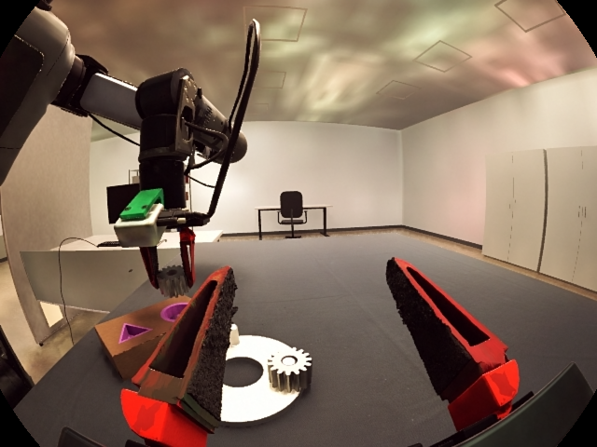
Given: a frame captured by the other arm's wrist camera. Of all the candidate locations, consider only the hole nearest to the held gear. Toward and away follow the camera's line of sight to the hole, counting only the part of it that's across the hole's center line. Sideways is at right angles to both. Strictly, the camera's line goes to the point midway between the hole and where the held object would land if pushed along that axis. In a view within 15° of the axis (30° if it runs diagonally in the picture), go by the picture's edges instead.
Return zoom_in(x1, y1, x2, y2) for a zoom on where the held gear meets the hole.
zoom_in(130, 260, 230, 360)
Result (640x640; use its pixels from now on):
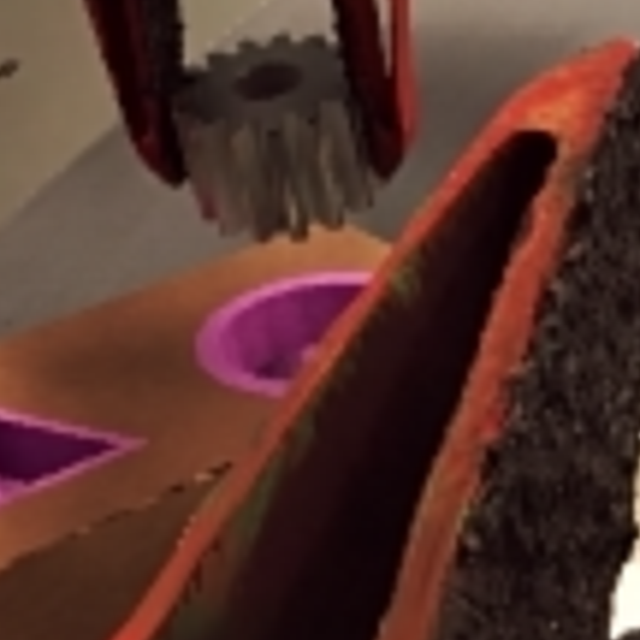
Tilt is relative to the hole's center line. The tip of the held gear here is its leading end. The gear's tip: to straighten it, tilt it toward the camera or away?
Toward, by 10°.
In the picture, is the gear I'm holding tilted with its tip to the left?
No
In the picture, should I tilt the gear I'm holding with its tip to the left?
Yes
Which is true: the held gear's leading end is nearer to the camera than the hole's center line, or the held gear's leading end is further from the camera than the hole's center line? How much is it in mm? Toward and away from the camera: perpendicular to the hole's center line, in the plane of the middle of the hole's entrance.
Can't tell exactly from this view: probably between 3.0 mm nearer and 10.0 mm further. A closer look or another angle would help.
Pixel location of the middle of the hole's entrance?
[320, 329]
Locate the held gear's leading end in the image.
[293, 186]
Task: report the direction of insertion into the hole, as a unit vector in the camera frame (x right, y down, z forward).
[0.02, 0.99, 0.13]
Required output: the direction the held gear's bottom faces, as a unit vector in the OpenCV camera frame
[-0.02, 0.95, 0.31]
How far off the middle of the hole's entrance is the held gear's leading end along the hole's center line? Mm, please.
33.3 mm
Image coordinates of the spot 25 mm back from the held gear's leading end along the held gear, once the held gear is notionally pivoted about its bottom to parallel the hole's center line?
[273, 72]
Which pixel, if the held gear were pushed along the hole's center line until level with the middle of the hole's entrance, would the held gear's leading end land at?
[321, 328]
